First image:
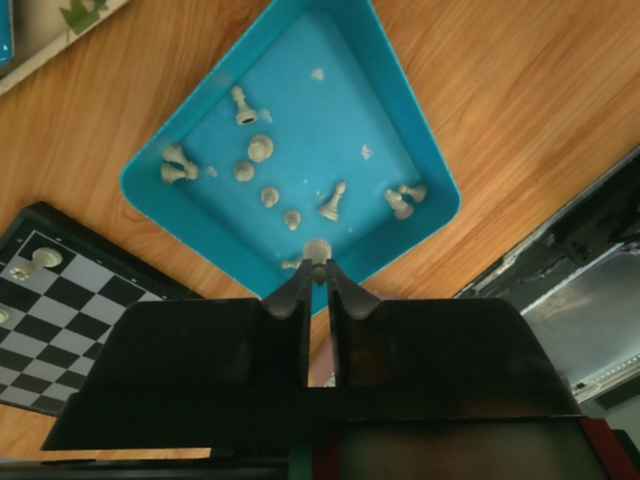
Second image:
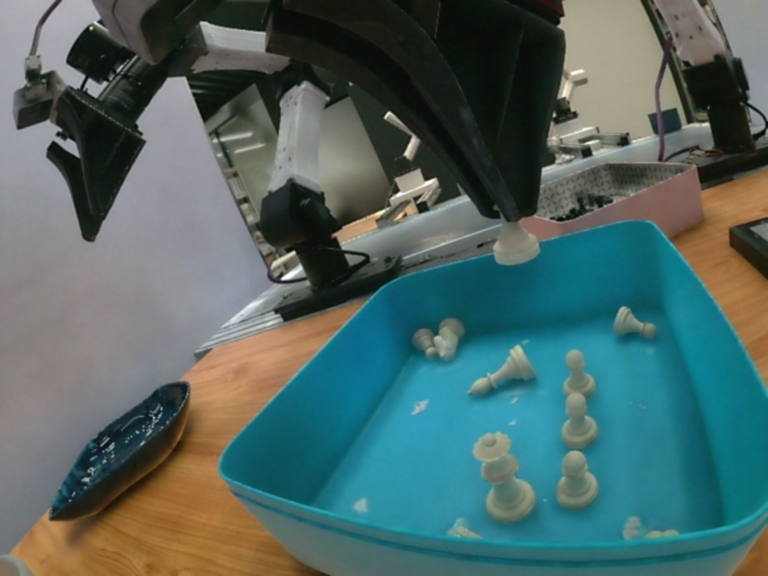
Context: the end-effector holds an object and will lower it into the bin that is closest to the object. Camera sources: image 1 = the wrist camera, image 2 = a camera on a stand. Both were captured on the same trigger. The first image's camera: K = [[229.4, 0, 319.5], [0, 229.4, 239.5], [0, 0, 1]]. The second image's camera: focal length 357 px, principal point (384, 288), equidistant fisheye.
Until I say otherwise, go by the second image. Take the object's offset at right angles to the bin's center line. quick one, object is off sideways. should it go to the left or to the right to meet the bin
to the left

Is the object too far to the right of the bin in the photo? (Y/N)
Y

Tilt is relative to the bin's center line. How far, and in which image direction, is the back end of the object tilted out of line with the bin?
3° to the right

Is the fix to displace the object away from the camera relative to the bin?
No

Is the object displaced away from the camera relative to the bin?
Yes

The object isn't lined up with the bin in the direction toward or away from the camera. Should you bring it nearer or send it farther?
Nearer

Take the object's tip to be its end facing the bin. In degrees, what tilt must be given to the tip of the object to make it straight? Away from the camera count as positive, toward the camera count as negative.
-2°

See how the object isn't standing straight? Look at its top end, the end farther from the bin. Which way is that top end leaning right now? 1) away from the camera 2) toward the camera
2
